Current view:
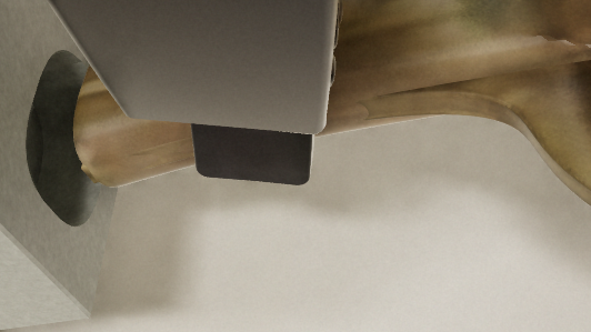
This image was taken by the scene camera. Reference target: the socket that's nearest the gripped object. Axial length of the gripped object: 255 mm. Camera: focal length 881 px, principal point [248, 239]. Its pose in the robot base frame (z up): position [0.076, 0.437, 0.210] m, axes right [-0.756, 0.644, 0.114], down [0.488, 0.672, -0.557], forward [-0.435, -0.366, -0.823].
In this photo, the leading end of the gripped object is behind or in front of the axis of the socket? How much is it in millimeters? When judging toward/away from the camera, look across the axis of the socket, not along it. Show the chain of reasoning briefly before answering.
Leading end at [103, 116], socket at [71, 136]
Gap along the axis ≈ 3.2 mm
Pushed straight in, it lands at [90, 119]
Its miss has a component of 22.7 px away from the viewer
Scale that way ≈ 2.35 px/mm
Offset = 22.7 / 2.35 = 9.7 mm
So: behind, 9.7 mm

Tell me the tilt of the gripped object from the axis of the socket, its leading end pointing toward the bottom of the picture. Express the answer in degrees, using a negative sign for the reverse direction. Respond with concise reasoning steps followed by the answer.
Leading end at [103, 116]
50 mm back along its center line: [323, 69]
If it were straight, that would be at [328, 66]
The difference has a component of 1.7 px toward the bottom of the picture
At about 5.27 px/mm, that's 1.7 / 5.27 = 0.3 mm
Its back end leans asin(0.3 / 50) = 0° that way
So: 0

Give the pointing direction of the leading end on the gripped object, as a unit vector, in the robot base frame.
[0.57, -0.65, -0.51]

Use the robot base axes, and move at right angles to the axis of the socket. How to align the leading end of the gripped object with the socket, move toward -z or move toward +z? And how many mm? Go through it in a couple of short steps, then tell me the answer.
Move toward the bottom of the picture ≈ 2.5 mm, along [0.24, 0.72, -0.65]
Move away from the viewer ≈ -9.6 mm, along [-0.74, -0.29, -0.60]
z: 2.5 × -0.65 + -9.6 × -0.6 = 4.1 mm
So: +z, 4.1 mm

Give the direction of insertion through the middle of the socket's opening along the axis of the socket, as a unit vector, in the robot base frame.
[0.62, -0.62, -0.47]

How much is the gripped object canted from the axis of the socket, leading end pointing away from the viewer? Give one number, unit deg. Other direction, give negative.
4

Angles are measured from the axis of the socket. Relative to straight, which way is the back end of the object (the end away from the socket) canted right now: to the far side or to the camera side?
Camera side

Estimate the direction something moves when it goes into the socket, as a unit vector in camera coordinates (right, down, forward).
[-0.93, 0.15, 0.34]

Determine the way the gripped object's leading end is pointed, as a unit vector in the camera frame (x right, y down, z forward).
[-0.91, 0.12, 0.41]
